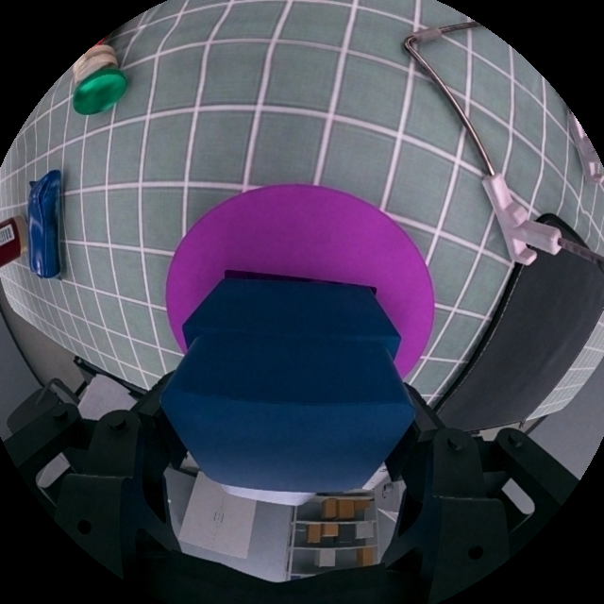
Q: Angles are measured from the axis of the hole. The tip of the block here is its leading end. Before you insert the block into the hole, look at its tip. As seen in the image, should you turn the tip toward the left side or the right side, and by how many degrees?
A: The right side, 3 degrees
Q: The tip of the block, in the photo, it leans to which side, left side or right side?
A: left
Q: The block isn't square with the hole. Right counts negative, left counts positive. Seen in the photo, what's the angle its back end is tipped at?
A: -3°
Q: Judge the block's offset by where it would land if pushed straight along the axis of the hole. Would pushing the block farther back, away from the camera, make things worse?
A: No
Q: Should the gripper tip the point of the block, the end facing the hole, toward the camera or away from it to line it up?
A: Toward the camera
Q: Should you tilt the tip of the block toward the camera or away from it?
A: toward
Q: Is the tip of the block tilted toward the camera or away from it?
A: away
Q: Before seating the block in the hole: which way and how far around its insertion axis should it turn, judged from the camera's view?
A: clockwise 2°
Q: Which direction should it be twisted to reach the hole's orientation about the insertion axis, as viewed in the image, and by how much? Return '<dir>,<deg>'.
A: clockwise,2
